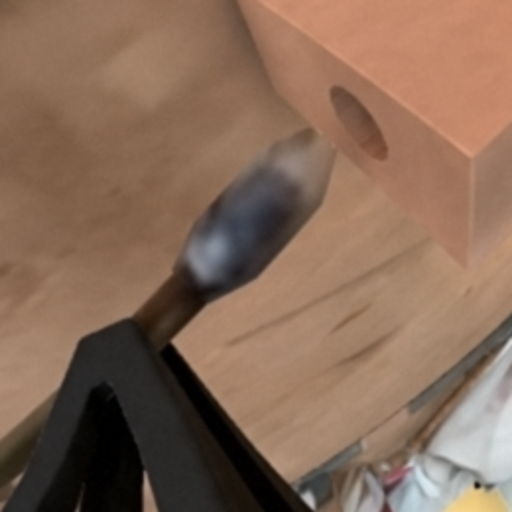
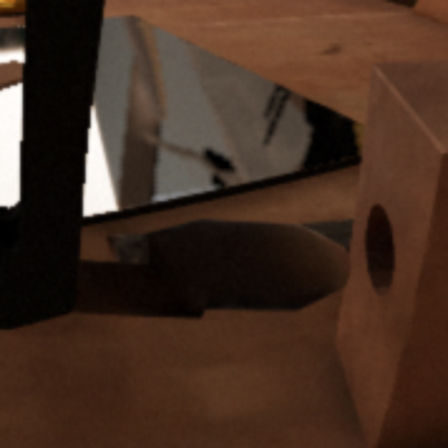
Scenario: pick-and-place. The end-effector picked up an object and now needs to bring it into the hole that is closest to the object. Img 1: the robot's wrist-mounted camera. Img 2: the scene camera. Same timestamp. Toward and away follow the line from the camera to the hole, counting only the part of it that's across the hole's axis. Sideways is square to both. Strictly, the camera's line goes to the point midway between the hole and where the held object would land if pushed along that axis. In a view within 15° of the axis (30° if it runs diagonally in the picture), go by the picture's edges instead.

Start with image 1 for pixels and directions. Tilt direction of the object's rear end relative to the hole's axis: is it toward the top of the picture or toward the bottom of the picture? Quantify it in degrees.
down, 13 degrees

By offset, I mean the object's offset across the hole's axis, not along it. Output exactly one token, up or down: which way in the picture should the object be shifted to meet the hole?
down

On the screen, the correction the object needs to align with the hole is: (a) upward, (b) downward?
(b) downward

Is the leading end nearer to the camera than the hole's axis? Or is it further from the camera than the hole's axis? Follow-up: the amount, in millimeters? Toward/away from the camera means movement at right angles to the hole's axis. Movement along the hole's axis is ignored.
further, 2.6 mm

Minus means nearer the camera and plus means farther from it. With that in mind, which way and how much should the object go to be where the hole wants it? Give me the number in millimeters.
-2.6 mm
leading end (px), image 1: (321, 140)
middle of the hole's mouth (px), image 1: (358, 123)
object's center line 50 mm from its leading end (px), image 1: (161, 317)
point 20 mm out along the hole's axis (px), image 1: (283, 179)
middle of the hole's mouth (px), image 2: (379, 250)
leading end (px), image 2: (341, 267)
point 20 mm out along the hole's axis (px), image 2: (284, 256)
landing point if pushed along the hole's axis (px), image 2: (378, 264)
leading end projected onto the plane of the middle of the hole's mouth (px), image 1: (350, 118)

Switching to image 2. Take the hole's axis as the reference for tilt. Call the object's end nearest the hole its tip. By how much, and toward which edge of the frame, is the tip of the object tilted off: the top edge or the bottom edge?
4° toward the bottom edge
